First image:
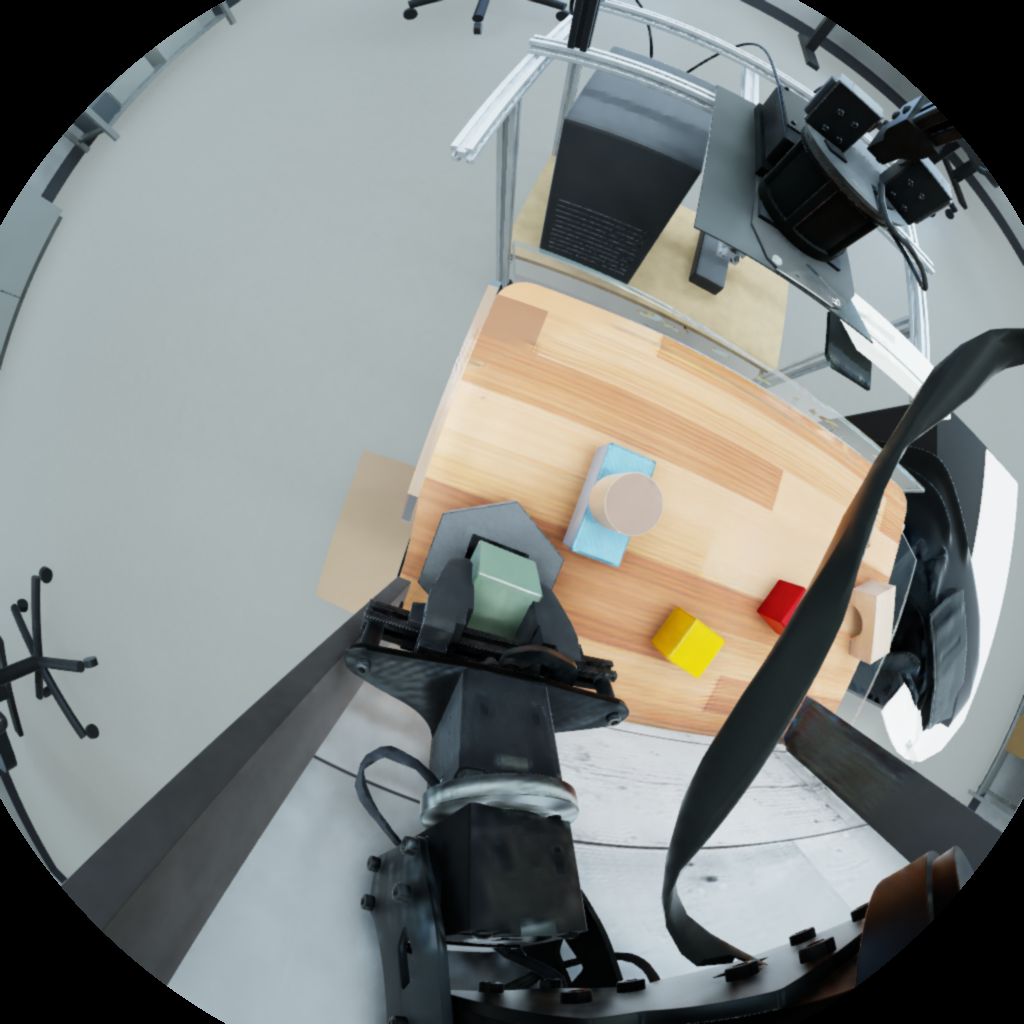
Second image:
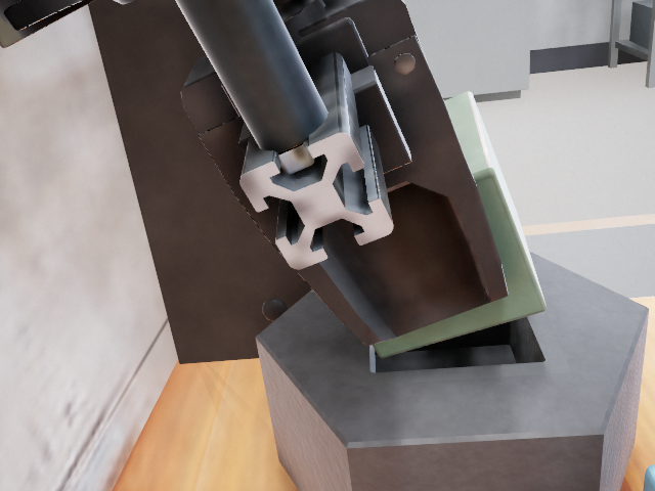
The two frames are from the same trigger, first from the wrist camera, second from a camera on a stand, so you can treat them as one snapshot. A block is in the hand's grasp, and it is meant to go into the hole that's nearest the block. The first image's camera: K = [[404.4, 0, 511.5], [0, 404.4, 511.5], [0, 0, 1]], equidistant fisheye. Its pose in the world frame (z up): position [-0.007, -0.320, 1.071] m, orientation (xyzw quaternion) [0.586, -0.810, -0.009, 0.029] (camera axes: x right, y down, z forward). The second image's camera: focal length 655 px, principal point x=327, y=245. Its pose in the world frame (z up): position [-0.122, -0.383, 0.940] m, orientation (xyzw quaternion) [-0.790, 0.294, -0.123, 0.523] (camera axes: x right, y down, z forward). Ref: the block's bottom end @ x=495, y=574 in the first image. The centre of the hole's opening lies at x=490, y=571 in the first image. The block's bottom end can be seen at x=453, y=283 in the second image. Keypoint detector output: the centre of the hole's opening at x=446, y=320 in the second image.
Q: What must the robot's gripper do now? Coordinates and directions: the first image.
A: Swing the block's tail end 21 degrees toward the top of the picture, pivoting on its leading end. Twist it 4 degrees counterclockwise, as seen from its tail end. Shift the block 2.4 mm left. Then guide it straight in.
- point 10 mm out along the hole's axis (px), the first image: x=490, y=576
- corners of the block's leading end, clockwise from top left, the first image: x=479, y=539, x=536, y=561, x=509, y=606, x=455, y=587
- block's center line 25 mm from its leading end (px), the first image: x=496, y=606
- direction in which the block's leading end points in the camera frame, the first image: [-0.05, -0.40, 0.91]
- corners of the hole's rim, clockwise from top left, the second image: x=368, y=288, x=510, y=277, x=546, y=361, x=370, y=373
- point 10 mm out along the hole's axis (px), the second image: x=444, y=275
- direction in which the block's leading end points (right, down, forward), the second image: [0.43, 0.75, 0.50]
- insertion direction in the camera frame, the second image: [0.11, 0.90, 0.42]
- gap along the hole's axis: 9.3 mm
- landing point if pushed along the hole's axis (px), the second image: x=454, y=326
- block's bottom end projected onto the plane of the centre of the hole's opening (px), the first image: x=495, y=571

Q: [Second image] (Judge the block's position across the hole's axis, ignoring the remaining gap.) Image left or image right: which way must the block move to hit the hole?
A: Image left

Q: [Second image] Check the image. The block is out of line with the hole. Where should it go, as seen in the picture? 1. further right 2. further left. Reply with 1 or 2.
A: 2
